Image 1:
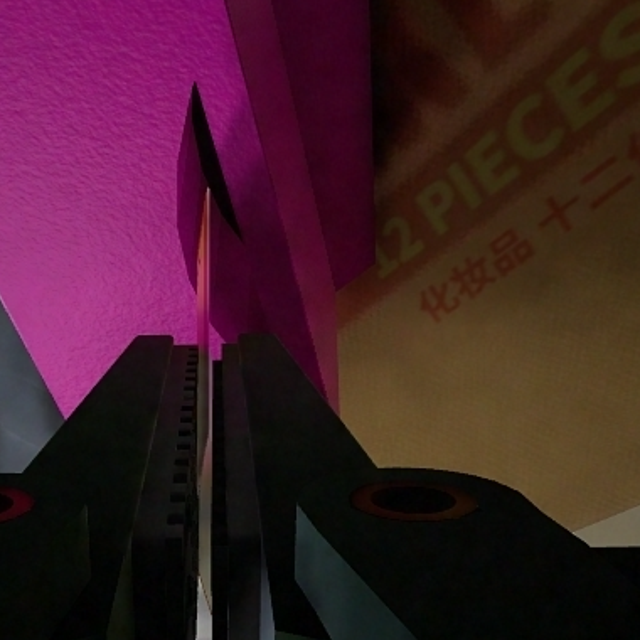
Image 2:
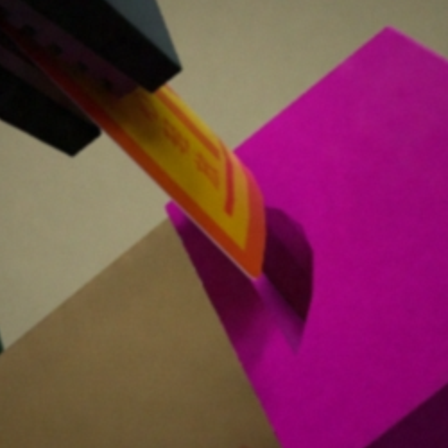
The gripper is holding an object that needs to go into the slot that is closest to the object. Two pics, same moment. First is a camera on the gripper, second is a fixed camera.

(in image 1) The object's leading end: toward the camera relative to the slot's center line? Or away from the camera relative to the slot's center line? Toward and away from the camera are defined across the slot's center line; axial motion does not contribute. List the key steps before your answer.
Image 1: leading end at (234, 350), slot at (219, 272)
Image 2: leading end at (231, 191), slot at (273, 248)
Let g be the gap along the axis, d the offset away from image 1's camera, and s the offset to the right in image 1
s ≈ 3.1 mm
In image 1 it looks 11.0 mm out along the axis: 0.56 g + 0.83 d - 0.02 s = 11.0
In image 2 it looks 9.5 mm out along the axis: 0.92 g + 0.37 d + 0.15 s = 9.5
Solving: g = 6.1 mm, d = 9.2 mm
Answer: Away
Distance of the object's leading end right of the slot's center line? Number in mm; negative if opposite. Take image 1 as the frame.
3.1
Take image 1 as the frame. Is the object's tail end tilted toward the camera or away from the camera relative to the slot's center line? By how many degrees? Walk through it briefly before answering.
If it were straight, the object would be seen about 38° from end-on
It's seen about 35° from end-on
Its tail end leans 38 - 35 = 3° toward the camera, so its leading end points away from the camera
Answer: Toward, 3°
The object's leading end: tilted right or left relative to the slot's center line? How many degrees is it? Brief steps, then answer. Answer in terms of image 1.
Leading end at (234, 350)
10 mm back along its center line: (235, 390)
If it were straight, that would be at (231, 394)
The difference has a component of 3.6 px right
At about 6.82 px/mm, that's 3.6 / 6.82 = 0.5 mm
Its tail end leans asin(0.5 / 10) = 3° that way, so its leading end points left
Answer: Left, 3°
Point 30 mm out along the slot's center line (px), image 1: (207, 408)
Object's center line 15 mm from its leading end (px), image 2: (158, 116)
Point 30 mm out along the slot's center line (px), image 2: (129, 75)
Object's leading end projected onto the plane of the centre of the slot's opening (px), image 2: (258, 223)
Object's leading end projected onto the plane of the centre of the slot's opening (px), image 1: (235, 325)
